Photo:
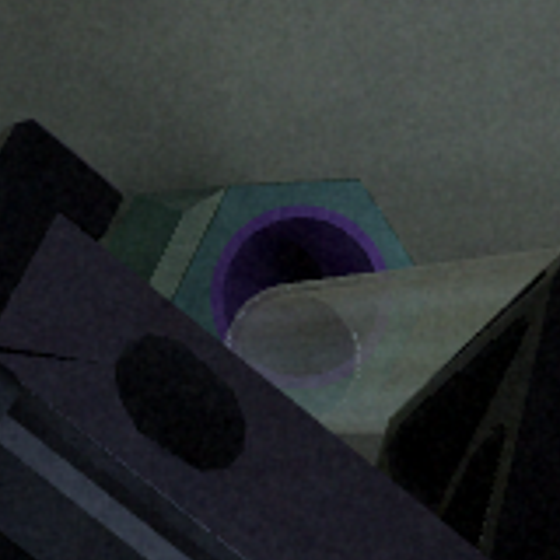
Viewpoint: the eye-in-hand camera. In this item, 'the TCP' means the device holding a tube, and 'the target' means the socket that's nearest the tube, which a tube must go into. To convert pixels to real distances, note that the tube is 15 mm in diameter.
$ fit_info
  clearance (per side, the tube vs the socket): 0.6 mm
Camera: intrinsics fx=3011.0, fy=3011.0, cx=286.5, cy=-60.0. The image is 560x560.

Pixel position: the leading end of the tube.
x=293, y=358
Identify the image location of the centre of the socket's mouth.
x=301, y=296
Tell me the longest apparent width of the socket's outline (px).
160
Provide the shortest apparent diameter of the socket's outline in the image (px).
156
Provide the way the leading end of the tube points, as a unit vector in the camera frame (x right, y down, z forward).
[-0.28, 0.15, 0.95]
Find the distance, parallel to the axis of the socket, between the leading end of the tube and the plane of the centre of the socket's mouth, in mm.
Hard to tell when looking along the axis: probably 0 to 17 mm. A look from the side would settle it.
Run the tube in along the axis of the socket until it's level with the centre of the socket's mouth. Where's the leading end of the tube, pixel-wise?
x=290, y=358
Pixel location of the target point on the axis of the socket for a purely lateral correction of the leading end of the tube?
x=304, y=295
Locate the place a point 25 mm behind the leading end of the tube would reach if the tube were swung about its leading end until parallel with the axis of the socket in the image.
x=324, y=356
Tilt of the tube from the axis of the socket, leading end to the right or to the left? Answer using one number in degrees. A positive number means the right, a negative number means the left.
-10
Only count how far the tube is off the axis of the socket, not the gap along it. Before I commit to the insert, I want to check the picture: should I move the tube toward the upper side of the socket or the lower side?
Move it toward the upper side in the picture.
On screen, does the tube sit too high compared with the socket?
No
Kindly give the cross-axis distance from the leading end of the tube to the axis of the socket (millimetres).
6
